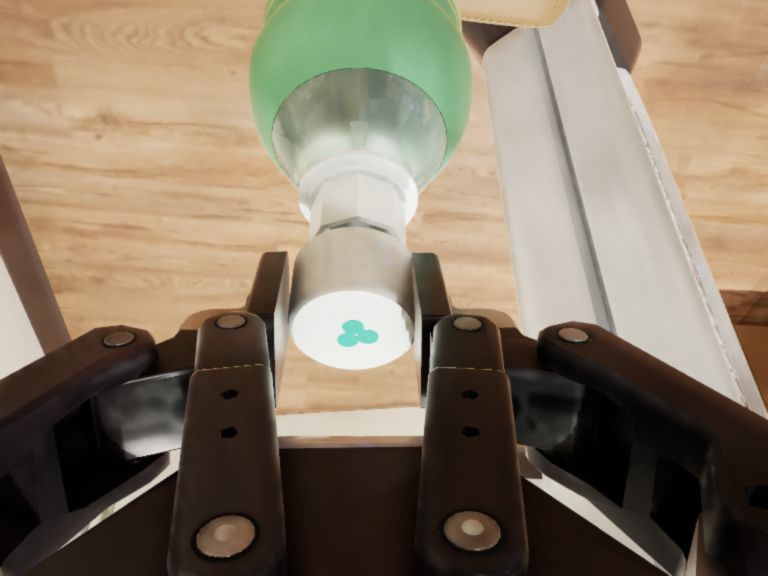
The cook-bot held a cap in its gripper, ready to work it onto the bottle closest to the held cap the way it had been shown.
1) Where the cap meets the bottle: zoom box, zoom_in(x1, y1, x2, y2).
zoom_in(290, 150, 490, 350)
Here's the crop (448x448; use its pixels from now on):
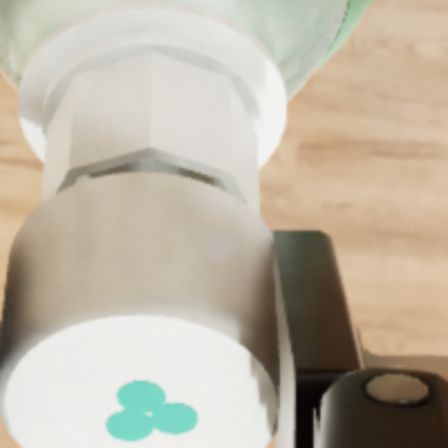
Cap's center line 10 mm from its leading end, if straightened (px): [142, 347]
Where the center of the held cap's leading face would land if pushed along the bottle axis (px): [148, 227]
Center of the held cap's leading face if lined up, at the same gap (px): [148, 275]
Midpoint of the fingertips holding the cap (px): [143, 312]

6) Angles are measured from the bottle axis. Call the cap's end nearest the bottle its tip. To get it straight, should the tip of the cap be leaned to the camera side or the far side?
Lean it 4° to the camera side.

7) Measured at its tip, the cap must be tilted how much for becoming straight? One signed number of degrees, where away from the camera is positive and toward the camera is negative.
-4°
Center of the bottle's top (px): [150, 227]
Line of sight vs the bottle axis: 47°
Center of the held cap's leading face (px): [146, 275]
